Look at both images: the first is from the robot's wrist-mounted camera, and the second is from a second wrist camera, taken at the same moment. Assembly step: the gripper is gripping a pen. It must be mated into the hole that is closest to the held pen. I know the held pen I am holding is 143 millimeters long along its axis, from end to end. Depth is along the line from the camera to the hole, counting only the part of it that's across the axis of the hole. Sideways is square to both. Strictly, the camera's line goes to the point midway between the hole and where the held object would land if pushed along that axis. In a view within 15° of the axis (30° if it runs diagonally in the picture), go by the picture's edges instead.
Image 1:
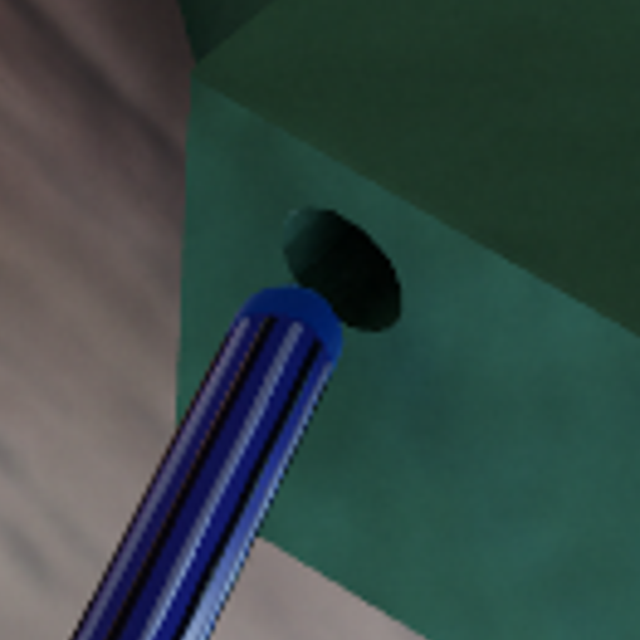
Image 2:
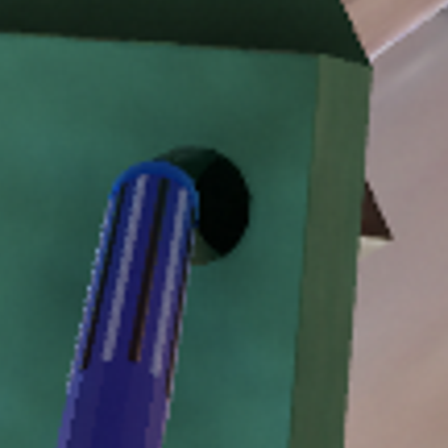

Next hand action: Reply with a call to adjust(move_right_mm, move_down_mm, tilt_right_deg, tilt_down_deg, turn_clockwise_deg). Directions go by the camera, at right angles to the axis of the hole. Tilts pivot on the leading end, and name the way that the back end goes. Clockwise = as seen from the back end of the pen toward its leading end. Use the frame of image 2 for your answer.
adjust(2.0, 0.9, -9, -22, 0)
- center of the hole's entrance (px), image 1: (341,270)
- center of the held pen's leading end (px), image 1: (296,318)
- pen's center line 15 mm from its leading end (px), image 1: (226,463)
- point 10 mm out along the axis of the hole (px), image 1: (239,362)
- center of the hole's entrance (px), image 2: (191,206)
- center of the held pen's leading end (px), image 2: (155,194)
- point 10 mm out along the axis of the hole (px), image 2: (161,206)
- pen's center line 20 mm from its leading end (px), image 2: (136,299)
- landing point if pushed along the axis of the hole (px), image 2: (165,194)
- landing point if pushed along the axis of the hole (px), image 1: (330,287)
